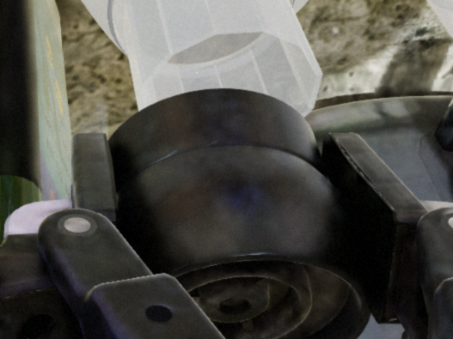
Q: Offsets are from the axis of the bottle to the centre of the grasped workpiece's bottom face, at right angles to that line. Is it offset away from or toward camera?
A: Away
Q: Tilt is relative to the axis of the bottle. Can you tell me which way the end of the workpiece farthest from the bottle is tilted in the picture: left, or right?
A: Left
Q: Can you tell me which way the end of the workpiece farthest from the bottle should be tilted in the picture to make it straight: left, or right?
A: Right
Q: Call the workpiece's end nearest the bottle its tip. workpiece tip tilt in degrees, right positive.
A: 2
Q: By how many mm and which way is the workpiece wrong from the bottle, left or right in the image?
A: 9 mm left
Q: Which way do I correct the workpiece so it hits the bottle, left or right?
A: right
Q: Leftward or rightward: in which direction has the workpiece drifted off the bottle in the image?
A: Leftward
